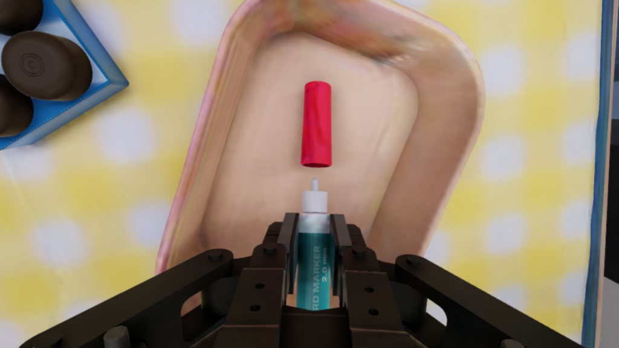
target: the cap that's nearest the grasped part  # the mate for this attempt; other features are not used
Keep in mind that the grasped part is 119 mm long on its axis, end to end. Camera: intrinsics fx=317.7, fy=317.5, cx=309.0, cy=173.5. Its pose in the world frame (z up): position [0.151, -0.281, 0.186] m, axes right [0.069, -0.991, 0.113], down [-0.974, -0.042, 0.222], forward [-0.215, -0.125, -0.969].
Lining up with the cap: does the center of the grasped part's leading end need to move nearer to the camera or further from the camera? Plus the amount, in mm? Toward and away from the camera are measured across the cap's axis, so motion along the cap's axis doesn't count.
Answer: Unclear from this view: somewhere between 10.0 mm nearer and 4.0 mm further. A closer look or another angle would help.
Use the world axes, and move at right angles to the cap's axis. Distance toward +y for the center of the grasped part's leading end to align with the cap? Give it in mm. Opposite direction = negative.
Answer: -0.5
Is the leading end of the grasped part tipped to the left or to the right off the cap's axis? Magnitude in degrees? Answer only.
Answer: Left, 0.5 degrees
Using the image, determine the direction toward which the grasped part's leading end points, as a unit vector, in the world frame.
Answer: [0.93, 0.01, -0.36]
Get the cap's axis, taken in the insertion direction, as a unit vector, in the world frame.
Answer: [0.94, 0.00, -0.34]
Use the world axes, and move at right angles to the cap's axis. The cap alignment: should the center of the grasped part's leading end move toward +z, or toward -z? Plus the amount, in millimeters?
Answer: Can't tell exactly from this view: probably between 11.0 mm -z and 0.0 mm. I'd look again from closer, or from another side.
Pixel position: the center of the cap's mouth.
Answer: (316, 165)
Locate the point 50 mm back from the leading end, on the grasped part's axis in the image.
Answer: (313, 280)
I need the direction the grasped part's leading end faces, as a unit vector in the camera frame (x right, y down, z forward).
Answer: [0.02, -0.99, 0.15]
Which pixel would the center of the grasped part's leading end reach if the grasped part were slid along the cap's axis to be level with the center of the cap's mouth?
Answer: (315, 164)
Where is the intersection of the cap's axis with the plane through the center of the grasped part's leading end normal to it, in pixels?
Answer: (315, 178)
